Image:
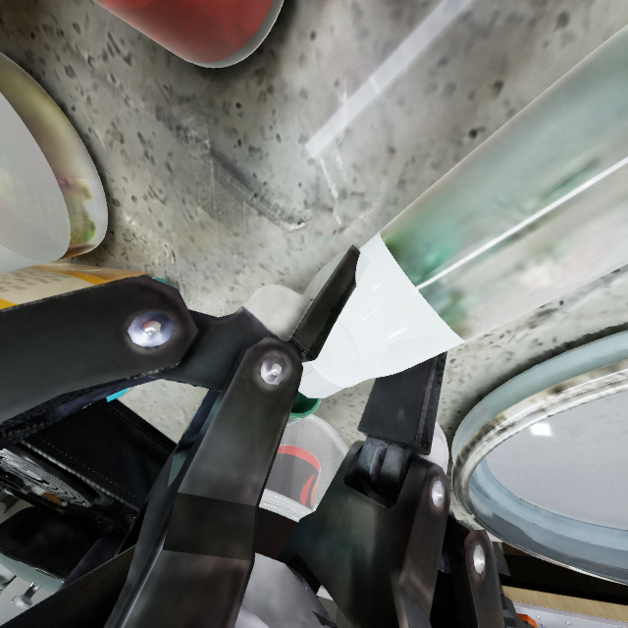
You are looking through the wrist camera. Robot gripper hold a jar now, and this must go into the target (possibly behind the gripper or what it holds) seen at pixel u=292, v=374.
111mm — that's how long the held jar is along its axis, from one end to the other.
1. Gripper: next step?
Tilt the jar's back end 2.0° further from the camera, pivoting on its leading end. Move the jar 1.8 mm toward the bottom of the picture and 3.7 mm further from the camera. Then guide it straight in.

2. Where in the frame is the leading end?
(308, 357)

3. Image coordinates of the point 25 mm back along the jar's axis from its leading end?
(349, 329)

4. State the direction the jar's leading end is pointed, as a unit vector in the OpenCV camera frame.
[-0.66, 0.55, 0.52]

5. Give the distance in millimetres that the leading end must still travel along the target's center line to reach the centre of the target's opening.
16.9 mm

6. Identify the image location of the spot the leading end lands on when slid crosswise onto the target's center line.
(314, 358)

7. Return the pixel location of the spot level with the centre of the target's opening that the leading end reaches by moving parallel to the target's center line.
(285, 374)
